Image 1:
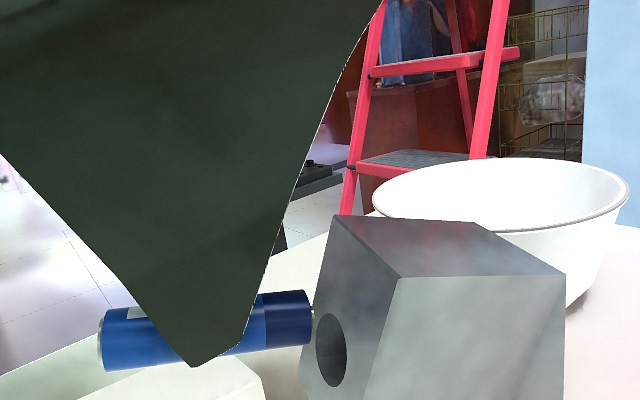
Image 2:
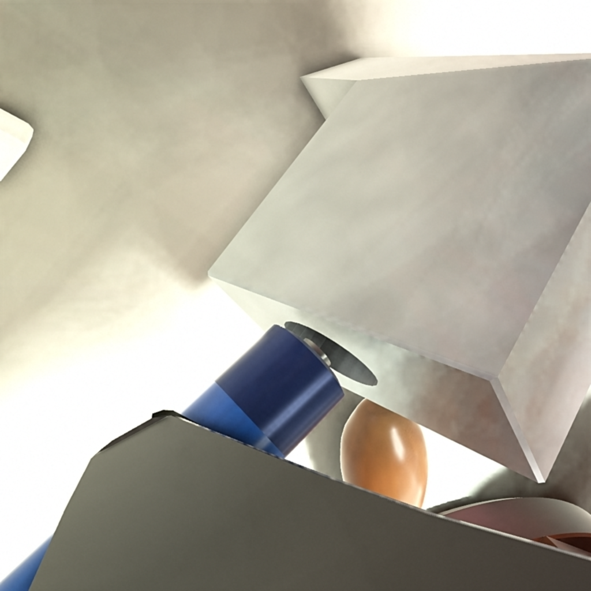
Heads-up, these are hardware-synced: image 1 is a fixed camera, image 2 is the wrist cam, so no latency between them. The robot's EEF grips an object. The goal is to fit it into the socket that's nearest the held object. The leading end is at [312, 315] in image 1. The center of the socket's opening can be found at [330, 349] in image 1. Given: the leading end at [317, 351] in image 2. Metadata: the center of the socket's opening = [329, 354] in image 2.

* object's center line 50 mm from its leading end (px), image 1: [104, 340]
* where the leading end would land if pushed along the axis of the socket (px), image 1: [321, 315]
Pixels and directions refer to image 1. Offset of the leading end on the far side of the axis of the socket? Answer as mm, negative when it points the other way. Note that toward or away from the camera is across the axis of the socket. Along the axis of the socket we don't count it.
3.6
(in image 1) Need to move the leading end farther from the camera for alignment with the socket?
no
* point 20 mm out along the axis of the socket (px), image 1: [253, 356]
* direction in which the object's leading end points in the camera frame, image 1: [0.96, -0.04, 0.26]
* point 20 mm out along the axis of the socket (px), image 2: [258, 462]
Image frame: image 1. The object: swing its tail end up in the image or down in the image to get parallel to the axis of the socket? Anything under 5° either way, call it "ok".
ok
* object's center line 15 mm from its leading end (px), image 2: [240, 427]
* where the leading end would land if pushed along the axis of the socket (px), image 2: [327, 336]
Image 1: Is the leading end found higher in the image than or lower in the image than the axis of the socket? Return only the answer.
higher
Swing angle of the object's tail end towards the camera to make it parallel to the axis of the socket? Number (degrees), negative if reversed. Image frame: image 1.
11
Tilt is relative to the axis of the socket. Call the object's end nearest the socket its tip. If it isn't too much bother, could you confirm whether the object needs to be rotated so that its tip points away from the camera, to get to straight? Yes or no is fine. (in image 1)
Yes
